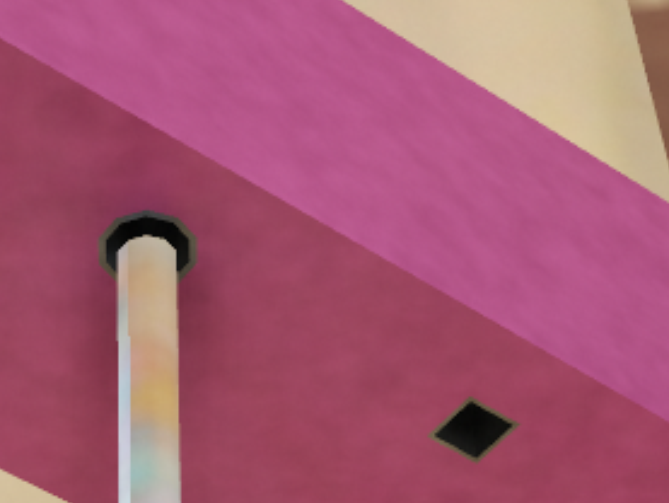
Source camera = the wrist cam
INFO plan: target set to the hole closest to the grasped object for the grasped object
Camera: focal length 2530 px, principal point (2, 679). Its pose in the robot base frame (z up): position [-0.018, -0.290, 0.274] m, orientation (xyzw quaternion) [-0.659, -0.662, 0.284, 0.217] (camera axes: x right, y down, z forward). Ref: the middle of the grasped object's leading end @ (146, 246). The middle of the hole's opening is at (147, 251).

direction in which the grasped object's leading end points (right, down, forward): [0.03, -0.81, 0.58]
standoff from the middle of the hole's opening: 0.0013 m
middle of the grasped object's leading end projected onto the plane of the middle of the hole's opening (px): (146, 239)
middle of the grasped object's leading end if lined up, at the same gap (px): (147, 258)
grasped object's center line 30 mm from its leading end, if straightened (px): (146, 438)
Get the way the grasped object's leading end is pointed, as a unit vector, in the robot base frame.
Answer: [-0.99, 0.00, 0.10]
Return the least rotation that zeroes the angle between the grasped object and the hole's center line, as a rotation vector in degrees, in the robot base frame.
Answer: [0, -6, 0]
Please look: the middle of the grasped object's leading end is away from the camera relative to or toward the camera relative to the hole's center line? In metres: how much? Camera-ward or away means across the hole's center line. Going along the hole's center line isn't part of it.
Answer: toward, 0.0016 m
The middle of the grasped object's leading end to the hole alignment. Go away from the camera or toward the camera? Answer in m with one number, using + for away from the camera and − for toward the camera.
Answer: +0.0016
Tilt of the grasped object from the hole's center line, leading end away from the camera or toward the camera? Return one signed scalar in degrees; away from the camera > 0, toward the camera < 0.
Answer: -6
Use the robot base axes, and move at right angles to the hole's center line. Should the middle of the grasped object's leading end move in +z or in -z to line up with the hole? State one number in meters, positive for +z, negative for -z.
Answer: -0.0016
